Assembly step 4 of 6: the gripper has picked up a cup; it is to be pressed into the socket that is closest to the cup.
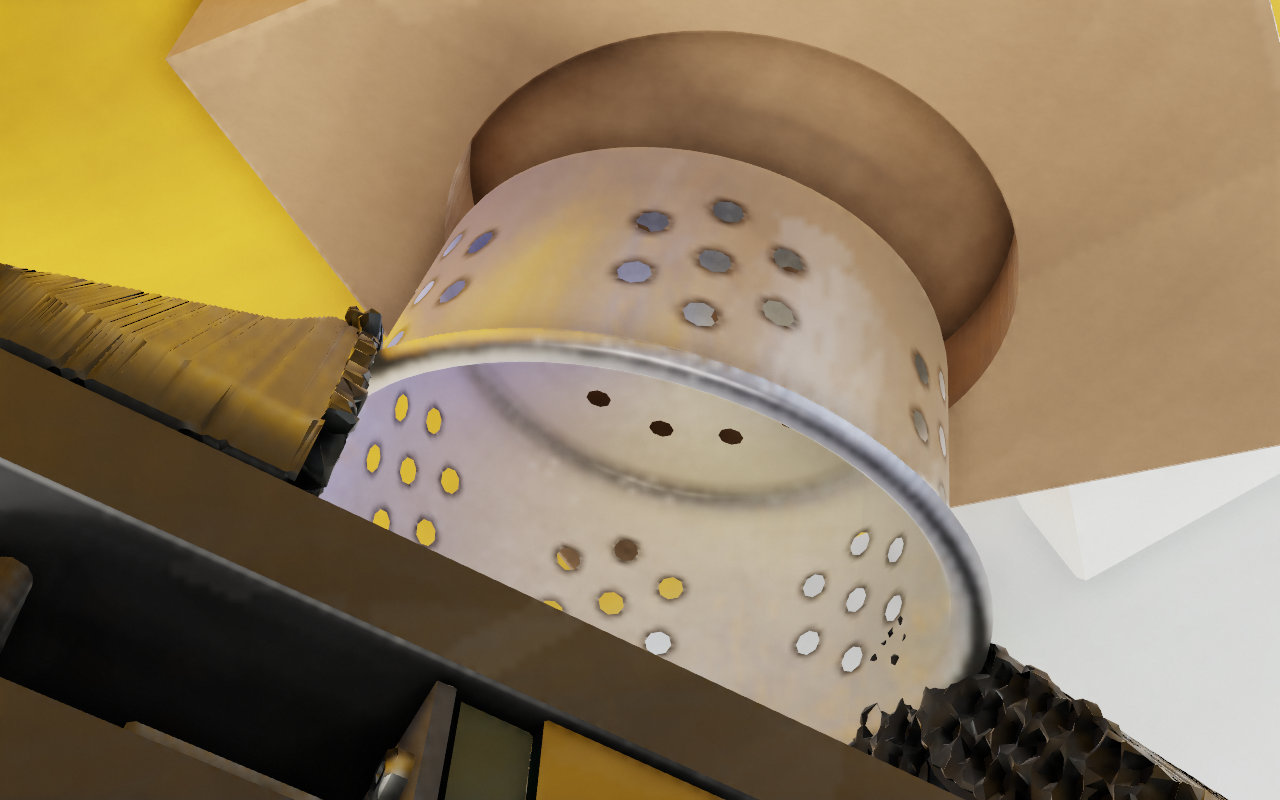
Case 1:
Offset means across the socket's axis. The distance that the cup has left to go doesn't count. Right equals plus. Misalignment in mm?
-2.9 mm
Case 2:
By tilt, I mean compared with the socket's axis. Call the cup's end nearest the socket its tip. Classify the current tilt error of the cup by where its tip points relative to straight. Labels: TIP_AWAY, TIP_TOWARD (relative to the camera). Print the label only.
TIP_TOWARD
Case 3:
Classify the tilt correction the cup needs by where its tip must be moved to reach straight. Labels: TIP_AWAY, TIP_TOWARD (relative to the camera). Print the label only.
TIP_AWAY
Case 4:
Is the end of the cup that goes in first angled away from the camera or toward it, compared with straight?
toward
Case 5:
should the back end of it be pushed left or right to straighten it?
right
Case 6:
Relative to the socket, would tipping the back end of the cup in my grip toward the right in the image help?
Yes
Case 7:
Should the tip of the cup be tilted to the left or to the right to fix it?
The tip should be tilted to the left.
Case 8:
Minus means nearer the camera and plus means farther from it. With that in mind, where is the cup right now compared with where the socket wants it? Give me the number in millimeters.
+5.6 mm
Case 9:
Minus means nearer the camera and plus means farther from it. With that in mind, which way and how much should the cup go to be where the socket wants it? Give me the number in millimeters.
-5.6 mm
